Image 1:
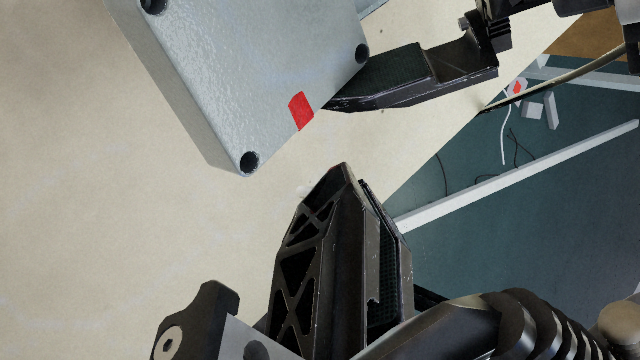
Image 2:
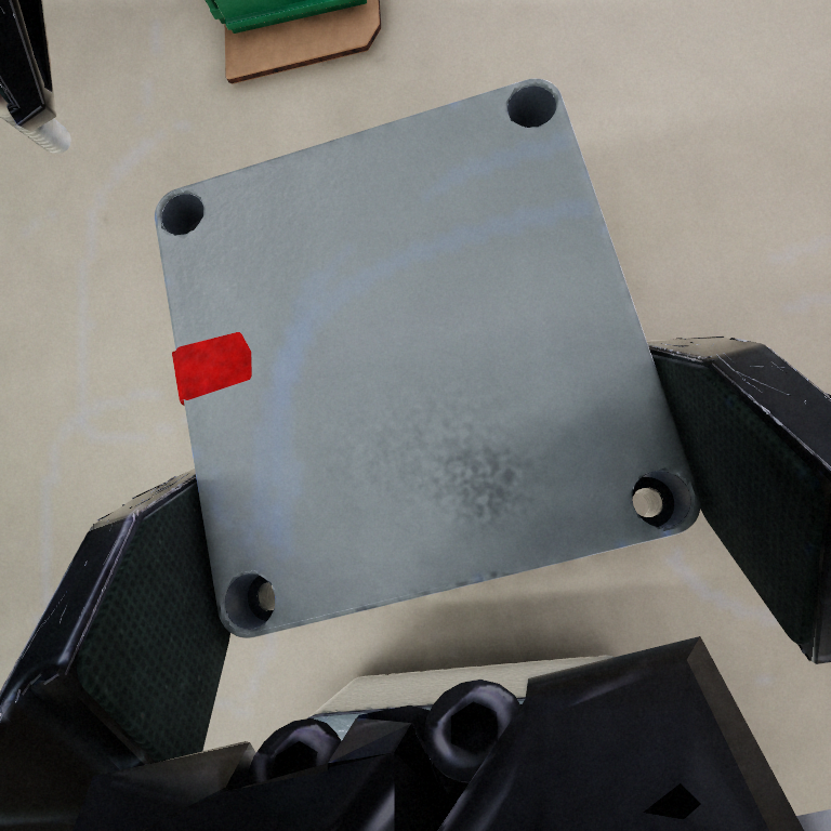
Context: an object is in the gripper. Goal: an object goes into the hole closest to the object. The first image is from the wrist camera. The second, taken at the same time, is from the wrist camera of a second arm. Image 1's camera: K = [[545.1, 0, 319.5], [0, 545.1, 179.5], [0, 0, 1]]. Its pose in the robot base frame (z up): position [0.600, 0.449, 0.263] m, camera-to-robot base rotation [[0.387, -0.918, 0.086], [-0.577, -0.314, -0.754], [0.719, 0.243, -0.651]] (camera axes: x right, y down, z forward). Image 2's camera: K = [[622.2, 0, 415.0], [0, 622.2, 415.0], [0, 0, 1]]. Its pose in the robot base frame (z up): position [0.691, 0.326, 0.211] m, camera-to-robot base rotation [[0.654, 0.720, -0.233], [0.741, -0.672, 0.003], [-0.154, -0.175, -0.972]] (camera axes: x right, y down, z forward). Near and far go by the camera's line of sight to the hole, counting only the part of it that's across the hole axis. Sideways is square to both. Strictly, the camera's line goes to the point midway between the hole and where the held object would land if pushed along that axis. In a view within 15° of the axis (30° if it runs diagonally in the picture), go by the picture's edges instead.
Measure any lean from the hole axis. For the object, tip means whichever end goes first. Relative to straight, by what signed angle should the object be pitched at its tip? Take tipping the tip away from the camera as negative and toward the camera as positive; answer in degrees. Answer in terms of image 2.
+12°

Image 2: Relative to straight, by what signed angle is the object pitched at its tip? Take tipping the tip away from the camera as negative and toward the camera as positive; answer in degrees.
-12°

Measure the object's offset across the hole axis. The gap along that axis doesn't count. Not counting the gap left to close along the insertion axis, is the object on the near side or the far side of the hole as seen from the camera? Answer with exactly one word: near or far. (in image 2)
far

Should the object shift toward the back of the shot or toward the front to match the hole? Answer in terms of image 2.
Toward the front

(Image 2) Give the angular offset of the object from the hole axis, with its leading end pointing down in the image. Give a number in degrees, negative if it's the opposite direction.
-1

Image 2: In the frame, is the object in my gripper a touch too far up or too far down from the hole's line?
down

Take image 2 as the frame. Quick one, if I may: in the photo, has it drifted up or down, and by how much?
Down, 4.5 mm
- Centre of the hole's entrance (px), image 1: (249, 162)
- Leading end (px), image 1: (298, 191)
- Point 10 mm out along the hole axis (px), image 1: (267, 169)
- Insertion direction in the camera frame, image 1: [-0.72, -0.24, 0.65]
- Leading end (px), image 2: (59, 142)
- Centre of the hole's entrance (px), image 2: (181, 212)
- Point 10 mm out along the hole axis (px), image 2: (148, 182)
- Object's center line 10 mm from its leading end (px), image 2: (12, 105)
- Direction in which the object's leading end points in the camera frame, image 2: [0.02, 0.02, 1.00]
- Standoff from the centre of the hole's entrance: 22.8 mm
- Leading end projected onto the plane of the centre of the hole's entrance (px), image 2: (150, 219)
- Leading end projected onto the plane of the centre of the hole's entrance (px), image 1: (254, 175)
